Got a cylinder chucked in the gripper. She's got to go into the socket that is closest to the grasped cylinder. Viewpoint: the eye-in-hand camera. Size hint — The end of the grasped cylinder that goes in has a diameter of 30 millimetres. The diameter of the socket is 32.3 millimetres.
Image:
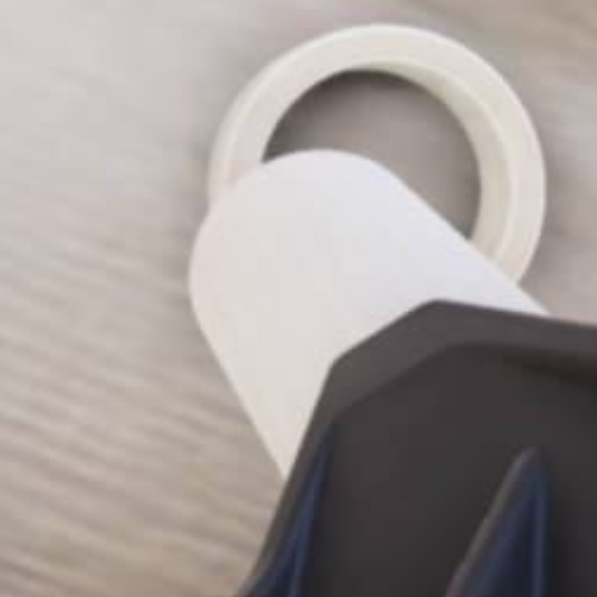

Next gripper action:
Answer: Swing the cylinder's rear end 5 degrees left and 15 degrees toward the top of the picture, pivoting on its leading end. Move the cylinder 11 mm right and 9 mm toward the top of the picture. Then push it straight in.
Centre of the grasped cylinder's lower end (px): (313, 271)
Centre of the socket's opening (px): (388, 191)
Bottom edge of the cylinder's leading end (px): (306, 386)
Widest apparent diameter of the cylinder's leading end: 250 px
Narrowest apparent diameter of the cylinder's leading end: 227 px
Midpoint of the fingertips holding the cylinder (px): (508, 437)
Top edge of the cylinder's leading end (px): (321, 149)
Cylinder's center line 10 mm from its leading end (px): (336, 299)
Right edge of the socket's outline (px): (516, 191)
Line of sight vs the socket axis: 13 degrees
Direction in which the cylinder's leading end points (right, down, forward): [-0.33, -0.35, 0.88]
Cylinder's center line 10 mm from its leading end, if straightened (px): (328, 277)
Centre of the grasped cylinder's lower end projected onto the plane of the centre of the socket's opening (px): (301, 266)
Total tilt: 16 degrees
